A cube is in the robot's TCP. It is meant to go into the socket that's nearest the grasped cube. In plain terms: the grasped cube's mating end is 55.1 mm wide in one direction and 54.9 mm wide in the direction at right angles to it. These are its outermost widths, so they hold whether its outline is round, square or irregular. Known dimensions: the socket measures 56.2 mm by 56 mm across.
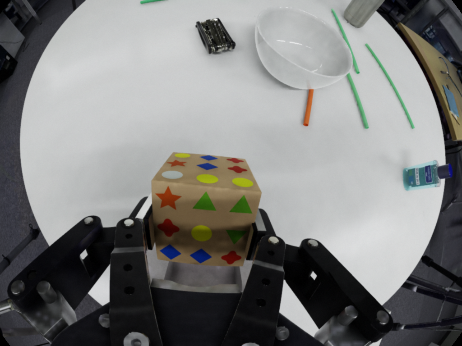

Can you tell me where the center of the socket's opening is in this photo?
(204, 263)

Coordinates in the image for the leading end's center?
(202, 238)

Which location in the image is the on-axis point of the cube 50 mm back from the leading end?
(206, 173)

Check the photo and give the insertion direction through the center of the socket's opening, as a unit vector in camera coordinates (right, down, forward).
[-0.12, 0.96, 0.27]

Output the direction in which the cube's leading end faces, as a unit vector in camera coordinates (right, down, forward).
[-0.11, 0.93, 0.35]

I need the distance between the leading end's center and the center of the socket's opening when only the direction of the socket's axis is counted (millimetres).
26 mm

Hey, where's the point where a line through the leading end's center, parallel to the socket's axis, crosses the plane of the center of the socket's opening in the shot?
(201, 264)

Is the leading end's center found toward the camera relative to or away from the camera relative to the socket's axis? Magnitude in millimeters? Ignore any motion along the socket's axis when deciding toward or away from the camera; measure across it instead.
0 mm

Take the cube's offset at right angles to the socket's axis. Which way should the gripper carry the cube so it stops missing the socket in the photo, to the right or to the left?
It should carry it to the right.

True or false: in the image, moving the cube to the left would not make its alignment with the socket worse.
False

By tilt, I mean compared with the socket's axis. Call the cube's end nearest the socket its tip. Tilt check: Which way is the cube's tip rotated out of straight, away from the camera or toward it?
The tip is rotated 5° away from the camera.

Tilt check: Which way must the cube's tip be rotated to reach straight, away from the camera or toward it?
The tip must be rotated 5° toward the camera.

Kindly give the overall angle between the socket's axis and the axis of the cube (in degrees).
5 degrees
